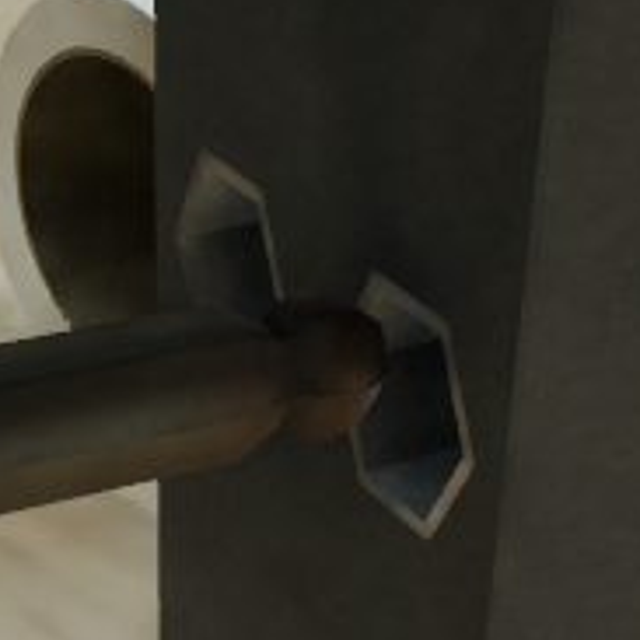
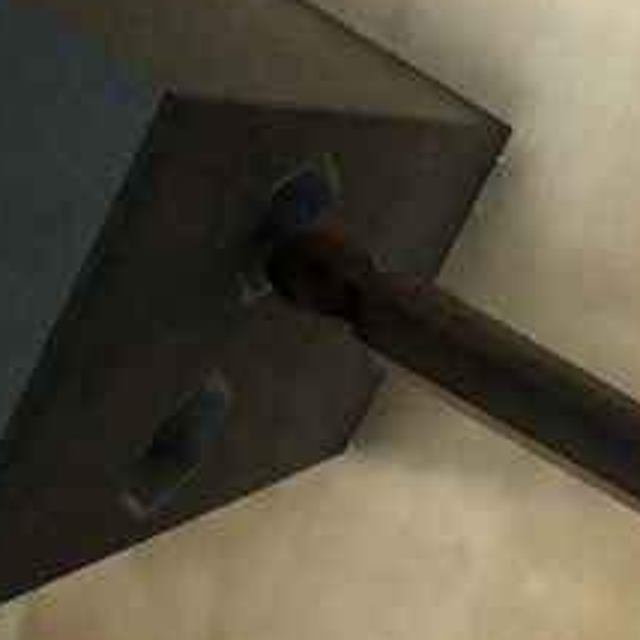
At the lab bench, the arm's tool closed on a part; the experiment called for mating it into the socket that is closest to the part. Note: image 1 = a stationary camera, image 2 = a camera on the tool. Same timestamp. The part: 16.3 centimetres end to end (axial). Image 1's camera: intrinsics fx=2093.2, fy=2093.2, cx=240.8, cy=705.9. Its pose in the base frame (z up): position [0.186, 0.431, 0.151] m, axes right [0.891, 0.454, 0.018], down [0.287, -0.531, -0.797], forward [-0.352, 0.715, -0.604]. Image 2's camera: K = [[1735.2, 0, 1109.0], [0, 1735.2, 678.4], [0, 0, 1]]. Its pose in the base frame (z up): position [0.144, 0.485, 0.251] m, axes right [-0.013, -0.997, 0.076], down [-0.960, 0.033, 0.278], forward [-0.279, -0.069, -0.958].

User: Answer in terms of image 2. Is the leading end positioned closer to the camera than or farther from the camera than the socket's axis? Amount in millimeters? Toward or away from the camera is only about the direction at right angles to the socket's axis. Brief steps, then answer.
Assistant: Image 2: leading end at (285, 256), socket at (287, 227)
Image 1: leading end at (365, 354), socket at (401, 407)
Let g be the gap along the axis, d the offset away from image 2's camera, and s the offset downward in image 2
s ≈ 2.4 mm
In image 2 it looks 1.0 mm out along the axis: 0.96 g + 0.28 d = 1.0
In image 1 it looks -4.0 mm across the axis (down is positive): 0.68 d - 0.73 s = -4.0
Solving: g = 2.0 mm, d = -3.3 mm
Final answer: 3.3 mm closer
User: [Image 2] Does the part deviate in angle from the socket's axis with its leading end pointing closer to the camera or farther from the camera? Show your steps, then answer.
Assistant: If it were straight, the part would be seen about 74° from end-on
It's seen about 70° from end-on
Its rear end leans 74 - 70 = 4° closer to the camera, so its leading end points farther from the camera
Final answer: Farther
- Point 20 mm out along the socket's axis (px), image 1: (138, 480)
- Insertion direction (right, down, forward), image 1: [0.87, -0.29, 0.41]
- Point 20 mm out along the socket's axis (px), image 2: (489, 344)
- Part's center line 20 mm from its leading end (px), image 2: (487, 374)
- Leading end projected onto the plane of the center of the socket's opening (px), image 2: (263, 244)
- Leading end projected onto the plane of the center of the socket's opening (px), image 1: (391, 347)
